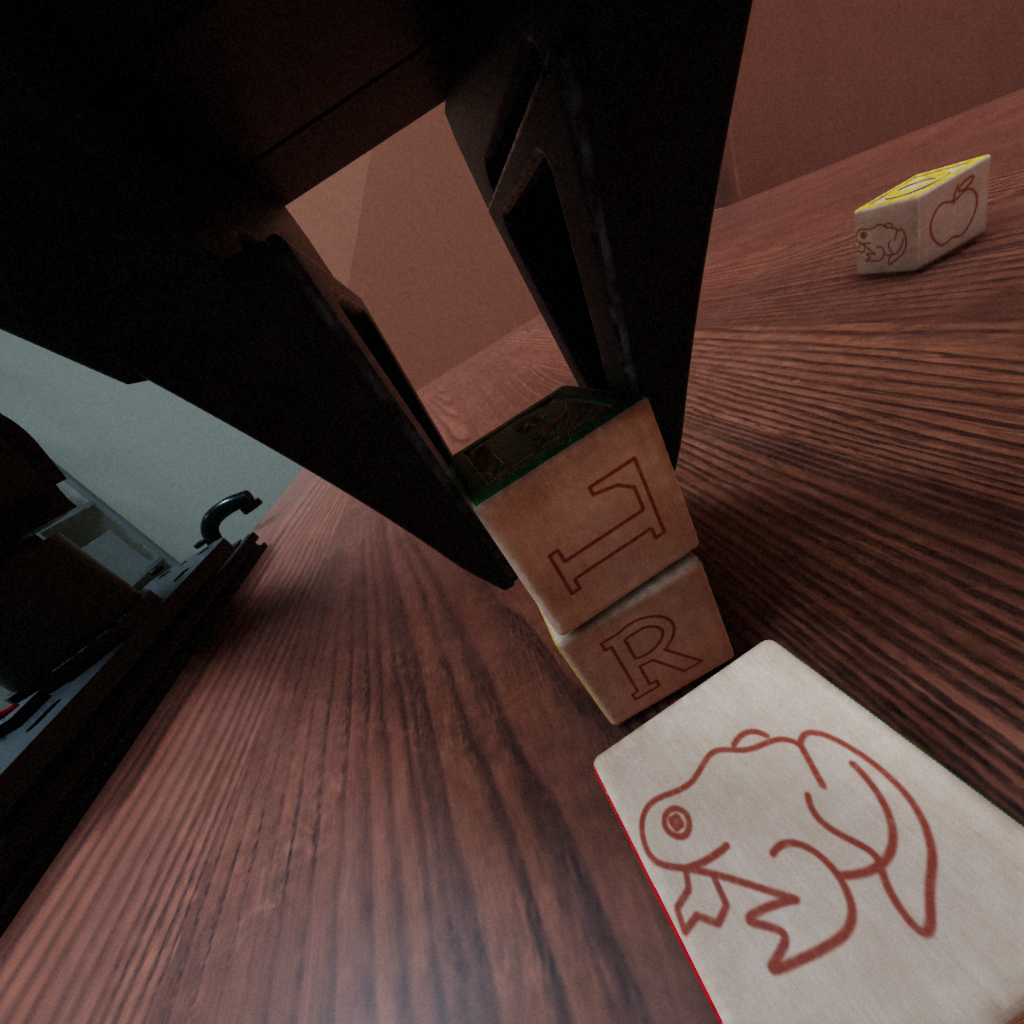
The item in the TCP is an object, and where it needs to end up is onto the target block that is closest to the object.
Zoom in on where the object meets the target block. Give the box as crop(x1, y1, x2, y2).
crop(480, 380, 870, 770)
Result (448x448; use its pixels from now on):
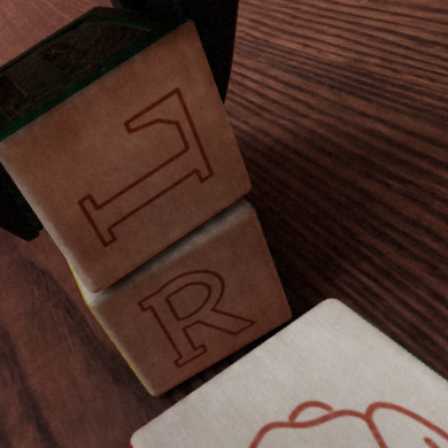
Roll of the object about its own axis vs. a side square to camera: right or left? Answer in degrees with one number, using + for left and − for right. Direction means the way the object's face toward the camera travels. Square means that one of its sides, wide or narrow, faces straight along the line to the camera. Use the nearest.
-11.5
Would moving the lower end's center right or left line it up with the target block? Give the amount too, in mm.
0.2 mm left
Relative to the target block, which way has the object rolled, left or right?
right
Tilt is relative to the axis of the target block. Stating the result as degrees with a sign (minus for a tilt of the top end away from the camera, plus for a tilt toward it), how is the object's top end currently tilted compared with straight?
-1.5°
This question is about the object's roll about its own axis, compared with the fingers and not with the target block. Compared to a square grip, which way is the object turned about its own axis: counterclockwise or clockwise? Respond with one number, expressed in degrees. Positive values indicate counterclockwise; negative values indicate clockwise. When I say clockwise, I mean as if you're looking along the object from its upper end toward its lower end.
7.0
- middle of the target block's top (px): (130, 203)
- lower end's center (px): (130, 201)
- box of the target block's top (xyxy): [40, 130, 257, 305]
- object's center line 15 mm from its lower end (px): (96, 136)
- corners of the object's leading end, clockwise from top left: (37, 208), (156, 131), (257, 190), (93, 301)
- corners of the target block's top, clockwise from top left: (40, 203), (163, 130), (257, 204), (84, 305)
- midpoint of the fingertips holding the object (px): (99, 154)
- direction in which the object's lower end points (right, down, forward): [0.47, 0.77, 0.44]
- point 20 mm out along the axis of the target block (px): (84, 116)
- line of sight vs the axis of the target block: 50.9 degrees
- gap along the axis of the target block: 0.4 mm
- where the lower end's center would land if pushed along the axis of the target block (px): (131, 202)
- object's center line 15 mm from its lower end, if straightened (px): (96, 137)
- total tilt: 1.6 degrees
